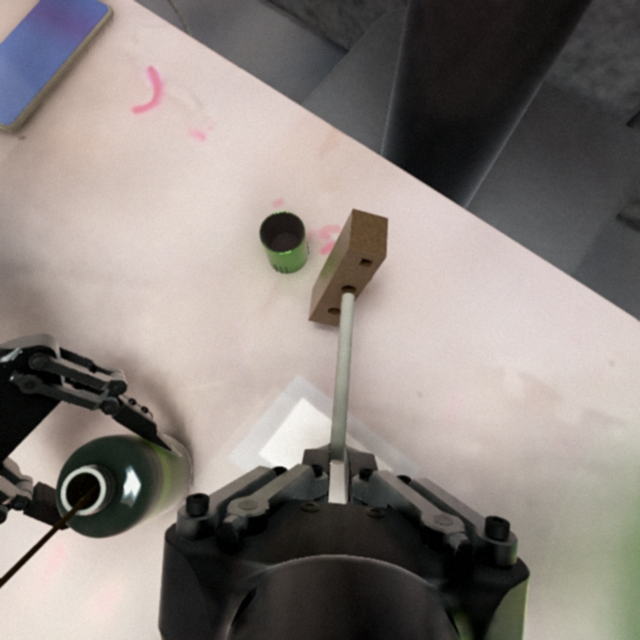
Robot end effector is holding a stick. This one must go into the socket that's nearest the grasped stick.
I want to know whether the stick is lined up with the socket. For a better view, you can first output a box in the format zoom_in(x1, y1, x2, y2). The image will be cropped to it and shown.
zoom_in(300, 260, 400, 360)
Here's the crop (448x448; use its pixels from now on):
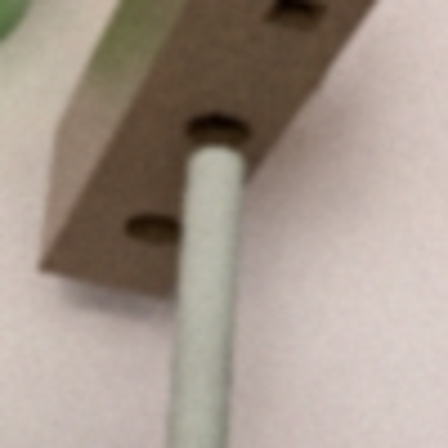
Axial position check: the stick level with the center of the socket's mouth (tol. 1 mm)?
no
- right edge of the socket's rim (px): (252, 134)
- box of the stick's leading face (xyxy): [188, 145, 244, 179]
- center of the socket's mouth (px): (218, 132)
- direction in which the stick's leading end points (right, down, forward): [0.09, -0.83, 0.54]
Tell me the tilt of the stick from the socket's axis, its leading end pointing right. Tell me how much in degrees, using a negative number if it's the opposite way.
-0.8
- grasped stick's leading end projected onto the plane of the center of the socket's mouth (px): (220, 121)
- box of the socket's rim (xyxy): [184, 113, 252, 149]
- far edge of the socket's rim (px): (216, 149)
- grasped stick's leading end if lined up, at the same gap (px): (214, 172)
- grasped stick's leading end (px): (216, 162)
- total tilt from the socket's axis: 5.3 degrees
